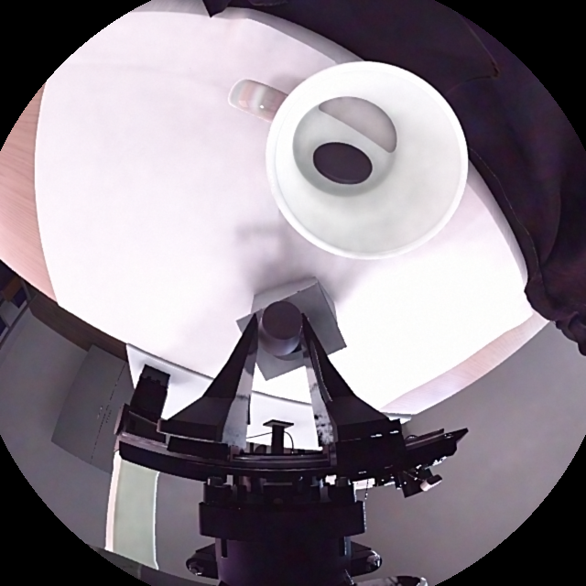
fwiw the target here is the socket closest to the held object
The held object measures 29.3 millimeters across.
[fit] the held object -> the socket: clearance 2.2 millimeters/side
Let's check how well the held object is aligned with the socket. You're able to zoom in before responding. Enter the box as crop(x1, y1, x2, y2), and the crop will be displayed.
crop(230, 300, 330, 400)
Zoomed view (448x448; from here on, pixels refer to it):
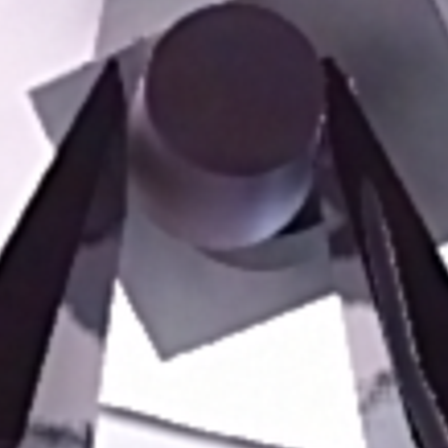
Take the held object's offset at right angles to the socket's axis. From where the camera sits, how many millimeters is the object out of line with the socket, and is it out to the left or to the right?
5.2 mm, to the left
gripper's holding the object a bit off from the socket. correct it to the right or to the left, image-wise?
to the right
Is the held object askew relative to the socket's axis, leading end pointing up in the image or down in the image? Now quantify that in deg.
24° down
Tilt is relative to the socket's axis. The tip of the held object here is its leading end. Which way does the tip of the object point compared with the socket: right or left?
Left
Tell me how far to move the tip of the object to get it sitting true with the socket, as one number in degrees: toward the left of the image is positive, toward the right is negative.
-10°
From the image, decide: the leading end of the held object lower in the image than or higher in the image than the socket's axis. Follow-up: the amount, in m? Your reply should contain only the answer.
0.0040 m higher
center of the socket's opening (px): (258, 168)
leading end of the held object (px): (219, 152)
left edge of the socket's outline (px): (152, 166)
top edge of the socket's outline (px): (258, 62)
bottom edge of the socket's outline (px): (258, 271)
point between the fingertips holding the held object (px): (221, 81)
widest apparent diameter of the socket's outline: 215 px
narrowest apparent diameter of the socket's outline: 207 px
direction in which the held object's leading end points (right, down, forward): [-0.12, 0.40, 0.91]
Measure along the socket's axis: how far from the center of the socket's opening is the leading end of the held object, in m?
Can't tell exactly from nearly end-on: probably 0.0010 to 0.0180 m. A side view would settle it.
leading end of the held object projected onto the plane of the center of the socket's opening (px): (225, 143)
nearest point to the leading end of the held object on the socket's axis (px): (253, 178)
